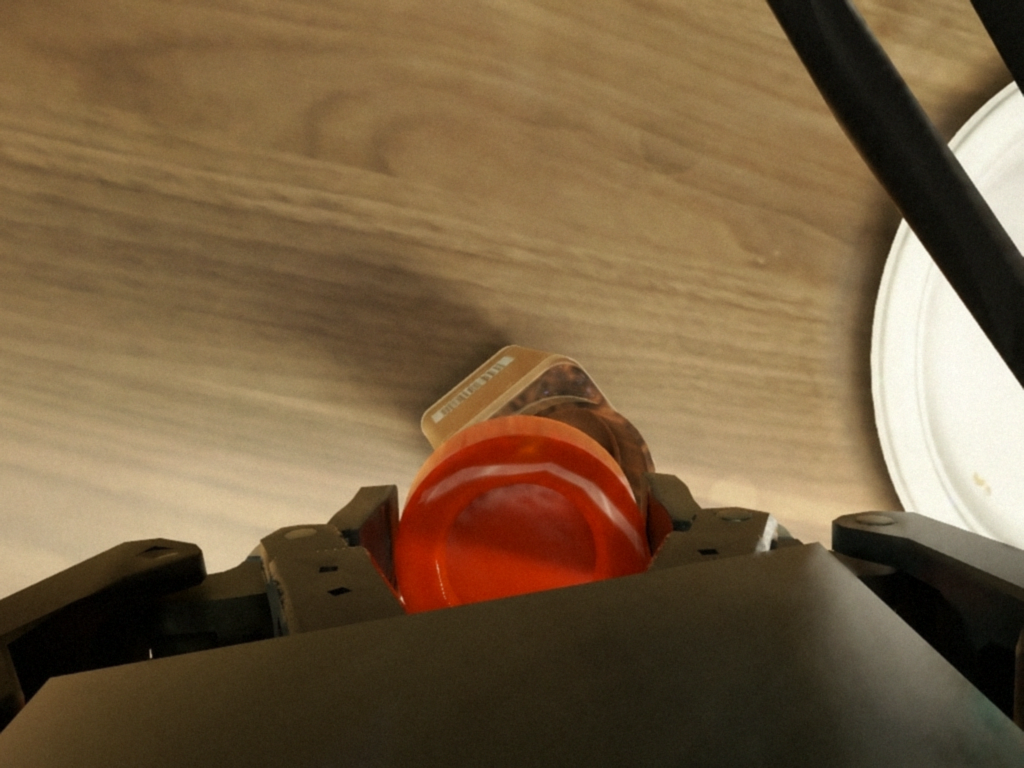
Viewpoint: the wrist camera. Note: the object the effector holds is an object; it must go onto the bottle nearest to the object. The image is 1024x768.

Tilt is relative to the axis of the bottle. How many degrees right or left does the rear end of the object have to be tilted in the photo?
9.5° right.
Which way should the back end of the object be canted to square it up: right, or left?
It should be canted right.
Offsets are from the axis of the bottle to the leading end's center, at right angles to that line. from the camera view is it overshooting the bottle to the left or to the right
to the left
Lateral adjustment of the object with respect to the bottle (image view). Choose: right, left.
Right
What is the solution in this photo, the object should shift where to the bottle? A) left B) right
B
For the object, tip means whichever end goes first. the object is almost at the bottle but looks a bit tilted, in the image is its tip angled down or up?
its tip is angled up.
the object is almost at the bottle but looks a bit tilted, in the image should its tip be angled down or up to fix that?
its tip should be angled down.
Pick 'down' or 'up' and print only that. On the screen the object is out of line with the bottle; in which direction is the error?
down
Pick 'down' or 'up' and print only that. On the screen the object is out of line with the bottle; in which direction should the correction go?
up
